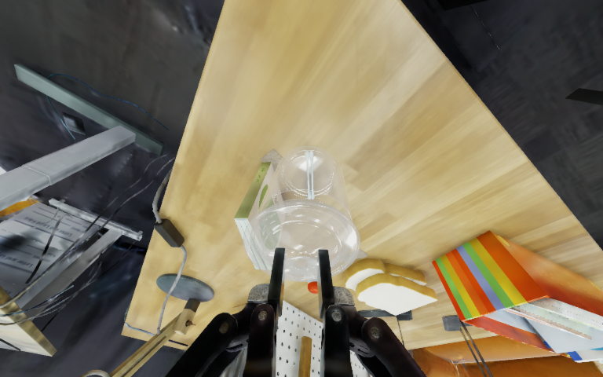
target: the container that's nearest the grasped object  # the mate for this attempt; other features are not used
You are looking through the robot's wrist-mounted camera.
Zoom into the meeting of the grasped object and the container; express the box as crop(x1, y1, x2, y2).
crop(210, 130, 400, 320)
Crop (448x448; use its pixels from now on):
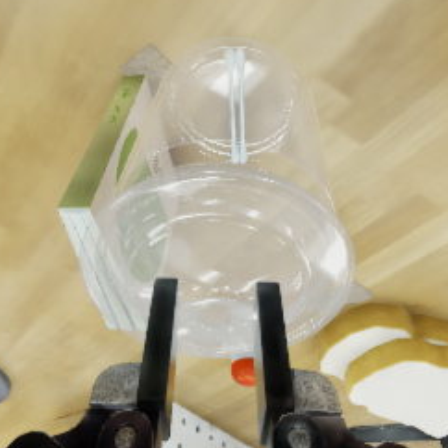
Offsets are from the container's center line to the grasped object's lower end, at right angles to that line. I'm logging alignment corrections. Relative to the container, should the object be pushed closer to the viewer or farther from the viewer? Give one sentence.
It should be pushed farther from the viewer.
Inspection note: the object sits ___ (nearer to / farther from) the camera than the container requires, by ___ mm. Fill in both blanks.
Nearer to, 4.7 mm
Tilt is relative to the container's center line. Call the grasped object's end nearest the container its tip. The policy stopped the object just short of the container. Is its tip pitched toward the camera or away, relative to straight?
Its tip is pitched away from the camera.
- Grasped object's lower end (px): (217, 254)
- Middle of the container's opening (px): (222, 226)
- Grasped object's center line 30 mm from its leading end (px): (215, 329)
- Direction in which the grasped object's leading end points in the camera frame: [0.02, -0.54, 0.84]
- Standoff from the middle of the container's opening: 17.0 mm
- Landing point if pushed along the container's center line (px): (221, 218)
